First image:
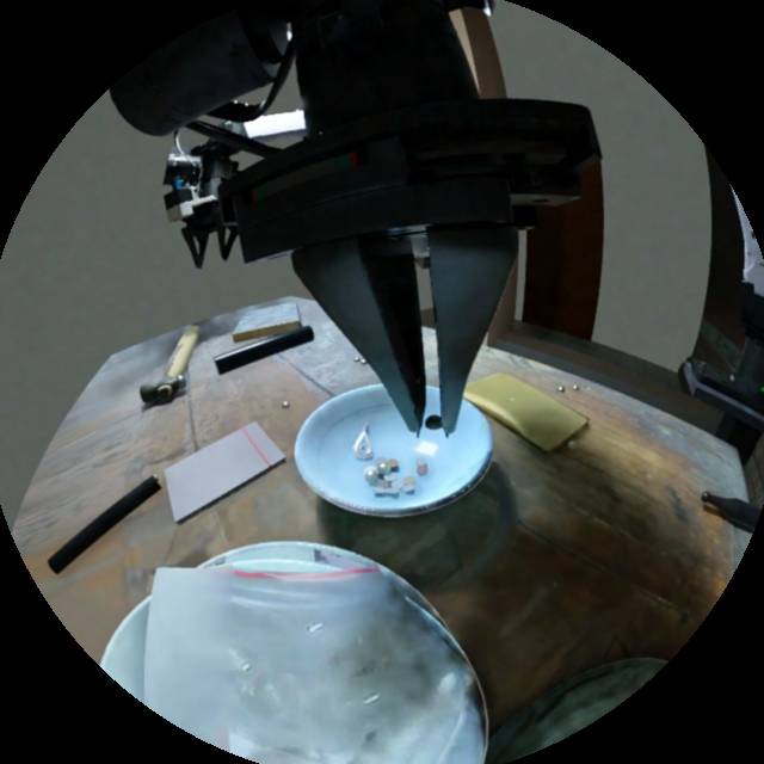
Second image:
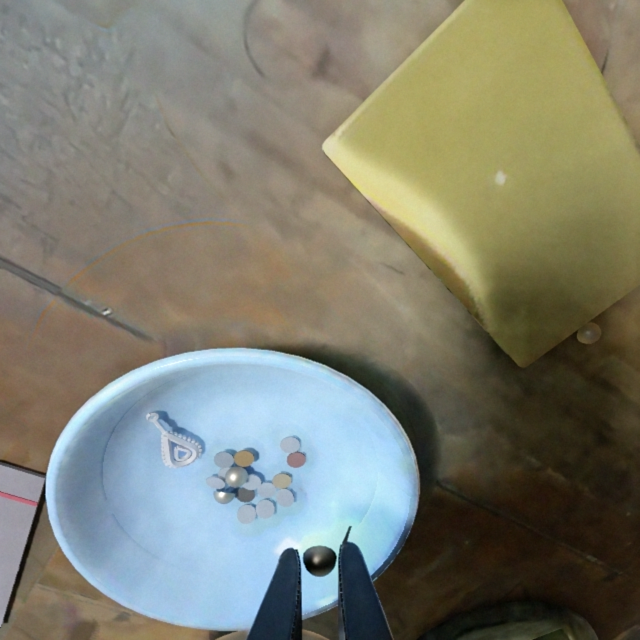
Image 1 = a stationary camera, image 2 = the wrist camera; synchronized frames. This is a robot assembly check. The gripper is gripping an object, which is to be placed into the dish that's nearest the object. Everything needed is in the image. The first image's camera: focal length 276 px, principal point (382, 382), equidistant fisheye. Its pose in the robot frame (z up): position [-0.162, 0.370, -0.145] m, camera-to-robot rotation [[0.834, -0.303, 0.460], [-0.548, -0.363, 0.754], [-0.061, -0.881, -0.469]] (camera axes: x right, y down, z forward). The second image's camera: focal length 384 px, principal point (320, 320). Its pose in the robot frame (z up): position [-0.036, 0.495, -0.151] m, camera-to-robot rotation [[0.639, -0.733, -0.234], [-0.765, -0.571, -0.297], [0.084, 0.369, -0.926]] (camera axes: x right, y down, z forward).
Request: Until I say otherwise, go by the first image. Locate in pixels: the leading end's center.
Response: (434, 424)
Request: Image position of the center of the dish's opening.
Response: (393, 430)
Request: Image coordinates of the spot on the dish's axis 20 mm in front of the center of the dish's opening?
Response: (391, 392)
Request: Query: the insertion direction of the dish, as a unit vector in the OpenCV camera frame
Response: [0.06, 0.88, 0.47]
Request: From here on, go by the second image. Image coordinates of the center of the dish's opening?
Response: (241, 516)
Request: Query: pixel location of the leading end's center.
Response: (319, 557)
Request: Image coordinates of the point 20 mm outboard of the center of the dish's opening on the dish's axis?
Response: (231, 599)
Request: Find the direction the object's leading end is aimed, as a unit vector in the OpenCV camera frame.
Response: [0.01, -0.40, 0.92]
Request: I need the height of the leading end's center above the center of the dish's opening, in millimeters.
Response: 9.4
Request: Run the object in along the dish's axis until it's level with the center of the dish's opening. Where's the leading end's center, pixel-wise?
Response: (316, 522)
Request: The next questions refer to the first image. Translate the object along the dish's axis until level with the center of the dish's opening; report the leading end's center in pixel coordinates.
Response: (433, 441)
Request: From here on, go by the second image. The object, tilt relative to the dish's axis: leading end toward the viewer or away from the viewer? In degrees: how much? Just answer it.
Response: 2° toward
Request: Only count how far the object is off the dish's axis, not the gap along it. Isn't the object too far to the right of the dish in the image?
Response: Yes
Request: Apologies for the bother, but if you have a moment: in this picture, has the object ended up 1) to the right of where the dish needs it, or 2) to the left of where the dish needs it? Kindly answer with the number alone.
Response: 1
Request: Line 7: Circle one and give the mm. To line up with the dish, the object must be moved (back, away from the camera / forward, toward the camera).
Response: Forward, toward the camera, 3.2 mm
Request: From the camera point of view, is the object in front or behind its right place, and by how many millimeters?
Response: Behind, 3.2 mm
